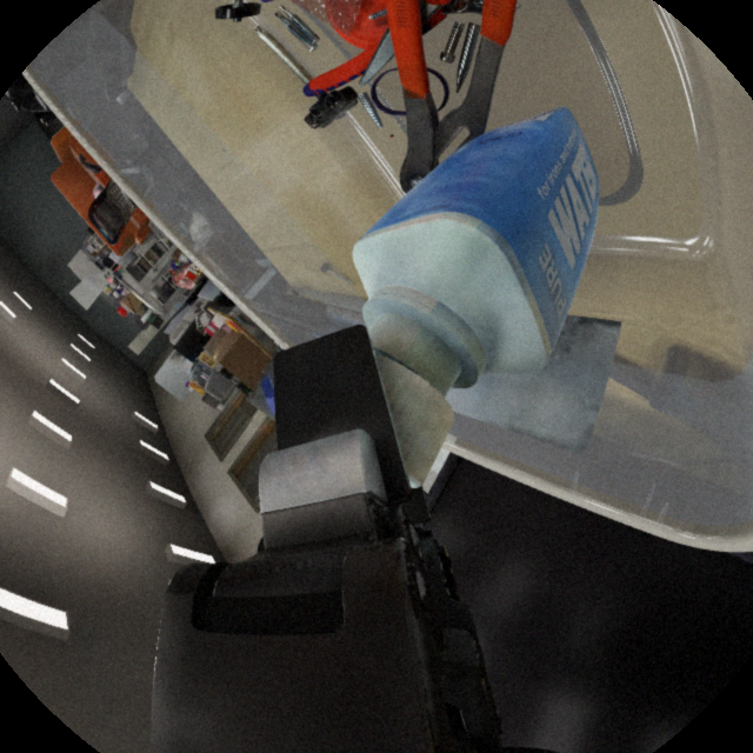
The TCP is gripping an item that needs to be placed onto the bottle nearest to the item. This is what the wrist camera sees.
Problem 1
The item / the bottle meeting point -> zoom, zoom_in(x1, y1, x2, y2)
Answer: zoom_in(270, 330, 450, 510)
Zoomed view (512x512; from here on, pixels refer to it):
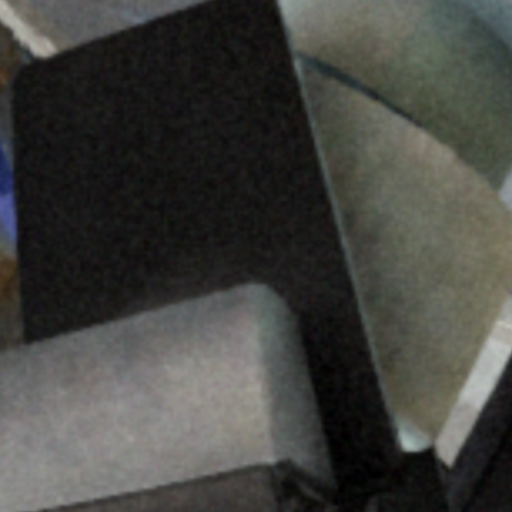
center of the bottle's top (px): (359, 139)
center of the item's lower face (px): (332, 169)
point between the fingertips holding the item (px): (232, 170)
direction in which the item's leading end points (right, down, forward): [0.47, -0.82, 0.33]
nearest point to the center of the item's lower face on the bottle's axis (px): (338, 168)
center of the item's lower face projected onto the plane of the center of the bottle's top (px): (352, 140)
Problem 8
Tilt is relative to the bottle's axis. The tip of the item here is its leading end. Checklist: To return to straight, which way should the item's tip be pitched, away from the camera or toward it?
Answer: The tip should be pitched 4° toward the camera.
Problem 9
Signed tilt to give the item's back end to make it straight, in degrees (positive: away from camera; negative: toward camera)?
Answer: +4°
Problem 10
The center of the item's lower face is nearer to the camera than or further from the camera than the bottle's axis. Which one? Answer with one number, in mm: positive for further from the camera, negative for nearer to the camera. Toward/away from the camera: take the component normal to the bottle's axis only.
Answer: 2
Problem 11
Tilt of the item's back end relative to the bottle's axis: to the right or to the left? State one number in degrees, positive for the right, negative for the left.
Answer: 6
